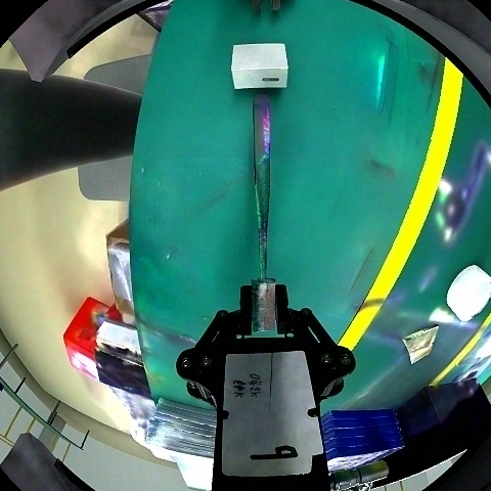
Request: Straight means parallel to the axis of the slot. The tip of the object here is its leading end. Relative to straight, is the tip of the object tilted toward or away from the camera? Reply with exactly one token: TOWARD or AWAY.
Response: TOWARD
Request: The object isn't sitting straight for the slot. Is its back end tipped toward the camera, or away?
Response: Away
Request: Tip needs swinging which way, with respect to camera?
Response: Away from the camera.
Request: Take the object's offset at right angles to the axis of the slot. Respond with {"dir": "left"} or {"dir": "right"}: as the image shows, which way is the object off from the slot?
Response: {"dir": "left"}
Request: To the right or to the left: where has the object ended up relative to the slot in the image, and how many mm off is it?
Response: To the left, 9 mm
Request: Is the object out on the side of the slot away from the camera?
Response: No
